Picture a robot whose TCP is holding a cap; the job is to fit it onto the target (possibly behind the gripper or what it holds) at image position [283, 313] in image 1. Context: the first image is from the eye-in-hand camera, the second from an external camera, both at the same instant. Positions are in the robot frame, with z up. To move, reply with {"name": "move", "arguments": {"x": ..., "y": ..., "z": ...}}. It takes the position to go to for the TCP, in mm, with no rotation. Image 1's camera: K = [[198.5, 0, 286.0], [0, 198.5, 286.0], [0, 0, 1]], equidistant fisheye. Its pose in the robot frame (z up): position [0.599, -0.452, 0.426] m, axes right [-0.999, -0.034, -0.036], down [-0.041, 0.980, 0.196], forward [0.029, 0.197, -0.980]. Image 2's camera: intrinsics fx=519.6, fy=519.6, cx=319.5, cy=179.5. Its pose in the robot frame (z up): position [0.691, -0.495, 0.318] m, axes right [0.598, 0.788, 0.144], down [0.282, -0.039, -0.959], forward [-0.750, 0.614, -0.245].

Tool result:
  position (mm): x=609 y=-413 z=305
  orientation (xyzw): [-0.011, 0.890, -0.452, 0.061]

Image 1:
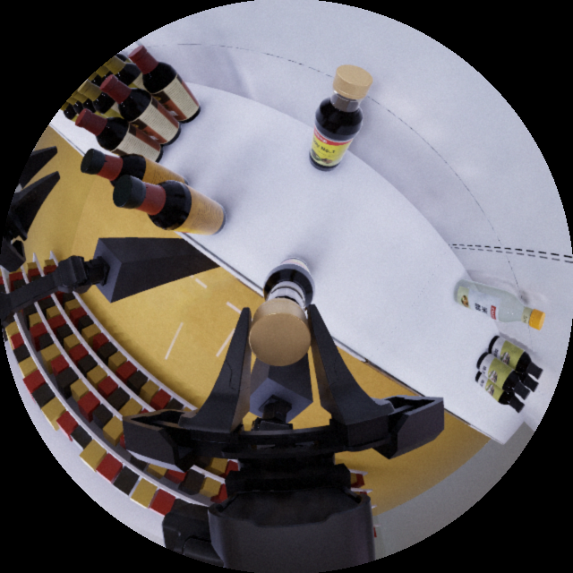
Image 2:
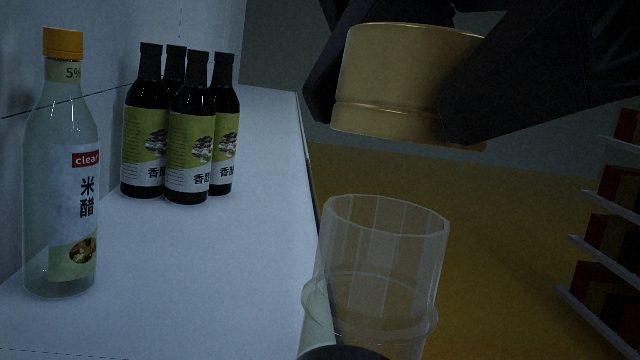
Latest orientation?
[-0.011, 0.890, -0.452, 0.061]

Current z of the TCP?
305 mm

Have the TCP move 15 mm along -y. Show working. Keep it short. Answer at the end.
Now at x=609 y=-413 z=305
Move by x=0 y=-15 z=0
x: 609 + 0 = 609
y: -413 - 15 = -428
z: 305 + 0 = 305
Final answer: {"name": "move", "arguments": {"x": 609, "y": -428, "z": 305}}

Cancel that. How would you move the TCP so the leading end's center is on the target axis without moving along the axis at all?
{"name": "move", "arguments": {"x": 607, "y": -413, "z": 305}}
